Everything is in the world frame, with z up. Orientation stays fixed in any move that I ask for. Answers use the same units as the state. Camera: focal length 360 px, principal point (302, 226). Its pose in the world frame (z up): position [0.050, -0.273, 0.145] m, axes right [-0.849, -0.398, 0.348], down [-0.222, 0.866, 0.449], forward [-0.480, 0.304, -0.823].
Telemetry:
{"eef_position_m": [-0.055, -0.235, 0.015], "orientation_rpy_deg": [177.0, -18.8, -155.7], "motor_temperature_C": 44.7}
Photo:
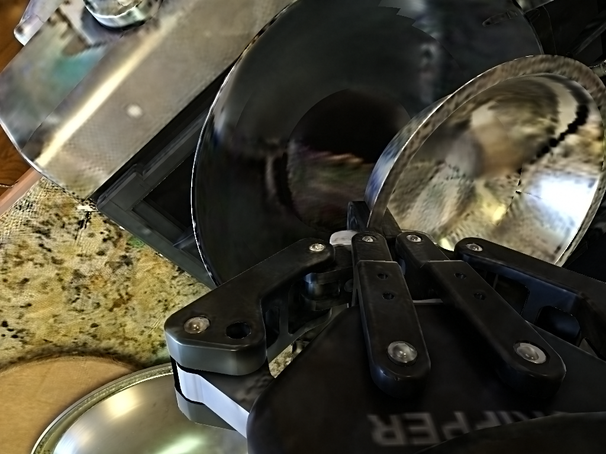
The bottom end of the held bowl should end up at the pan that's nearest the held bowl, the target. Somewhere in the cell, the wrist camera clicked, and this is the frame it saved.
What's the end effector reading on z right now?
0.015
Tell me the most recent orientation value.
[177.0, -18.8, -155.7]
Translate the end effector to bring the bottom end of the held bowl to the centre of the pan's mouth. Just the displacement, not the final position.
[-0.012, 0.019, -0.039]
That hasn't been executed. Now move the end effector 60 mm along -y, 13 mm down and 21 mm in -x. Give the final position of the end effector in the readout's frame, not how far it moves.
[-0.076, -0.295, 0.002]
